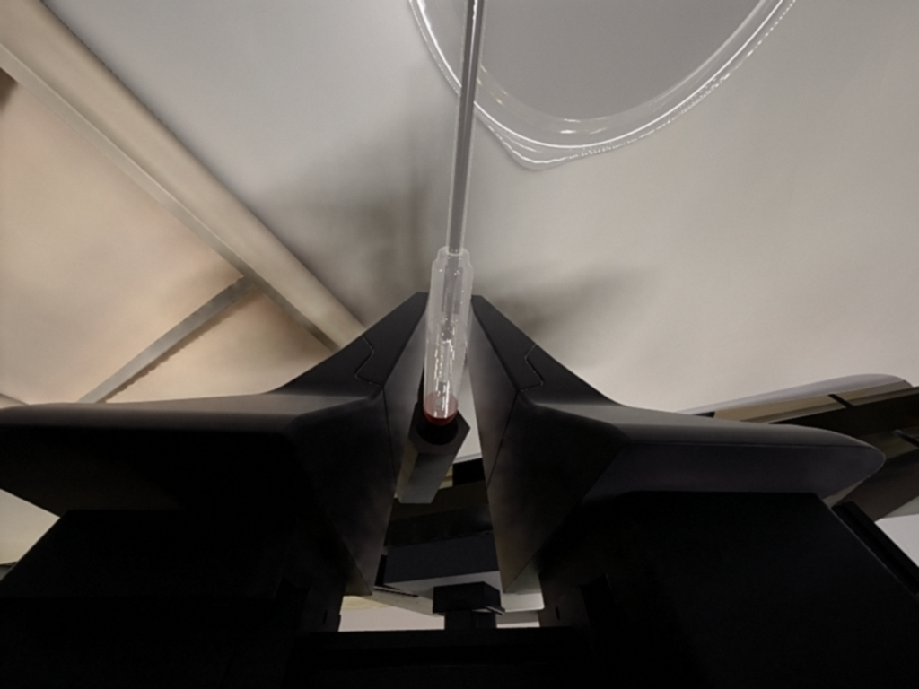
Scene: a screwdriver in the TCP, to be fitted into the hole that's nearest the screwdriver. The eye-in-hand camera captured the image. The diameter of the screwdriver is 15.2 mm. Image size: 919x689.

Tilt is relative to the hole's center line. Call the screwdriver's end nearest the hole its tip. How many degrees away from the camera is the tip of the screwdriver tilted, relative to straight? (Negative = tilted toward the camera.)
3°
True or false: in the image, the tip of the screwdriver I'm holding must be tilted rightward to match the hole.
False
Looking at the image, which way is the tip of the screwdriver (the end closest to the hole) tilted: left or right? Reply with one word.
right
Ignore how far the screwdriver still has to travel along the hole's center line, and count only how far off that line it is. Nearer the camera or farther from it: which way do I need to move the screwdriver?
Nearer the camera.
